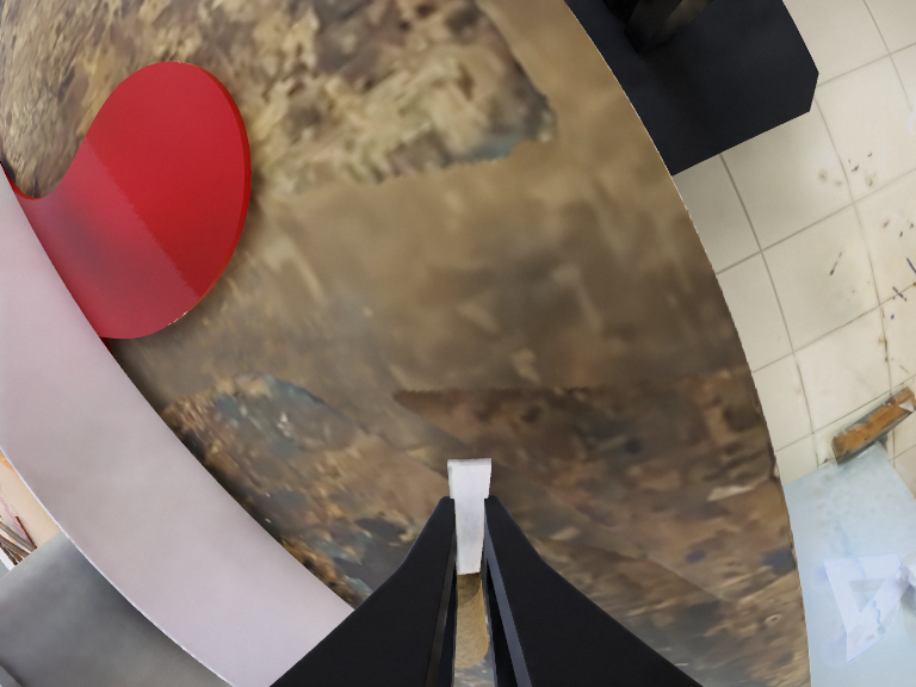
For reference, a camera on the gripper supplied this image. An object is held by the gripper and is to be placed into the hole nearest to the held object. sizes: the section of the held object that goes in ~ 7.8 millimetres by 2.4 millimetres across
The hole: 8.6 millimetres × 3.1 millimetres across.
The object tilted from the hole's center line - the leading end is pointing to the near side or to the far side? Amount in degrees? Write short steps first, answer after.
If it were straight, the object would be seen about 39° from end-on
It's seen about 38° from end-on
Its back end leans 39 - 38 = 1° to the near side, so its leading end points to the far side
Final answer: far side, 1 deg
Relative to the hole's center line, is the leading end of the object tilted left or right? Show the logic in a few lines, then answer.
Leading end at (468, 571)
30 mm back along its center line: (468, 488)
If it were straight, that would be at (456, 488)
The difference has a component of 11.6 px right
At about 4.49 px/mm, that's 11.6 / 4.49 = 2.6 mm
Its back end leans asin(2.6 / 30) = 5° that way, so its leading end points left
Final answer: left
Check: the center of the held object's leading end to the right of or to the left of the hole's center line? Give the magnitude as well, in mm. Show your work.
Leading end at (468, 571), hole at (449, 582)
Gap along the axis ≈ 3.9 mm
Pushed straight in, it lands at (469, 580)
Its miss has a component of 20.4 px right
Scale that way ≈ 3.74 px/mm
Offset = 20.4 / 3.74 = 5.5 mm
Final answer: right, 5.5 mm
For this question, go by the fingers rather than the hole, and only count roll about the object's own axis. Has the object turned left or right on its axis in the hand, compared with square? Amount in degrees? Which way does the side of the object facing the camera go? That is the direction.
left, 2 deg
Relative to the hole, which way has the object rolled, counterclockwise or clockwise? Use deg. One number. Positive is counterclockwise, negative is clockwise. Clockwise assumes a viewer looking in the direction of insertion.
11
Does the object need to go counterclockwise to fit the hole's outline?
No
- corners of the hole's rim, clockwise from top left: (435, 576), (466, 580), (463, 589), (432, 585)
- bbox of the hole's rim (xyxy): [432, 576, 466, 589]
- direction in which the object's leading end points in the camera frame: [0.01, 0.92, 0.40]
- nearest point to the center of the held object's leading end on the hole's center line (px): (447, 574)
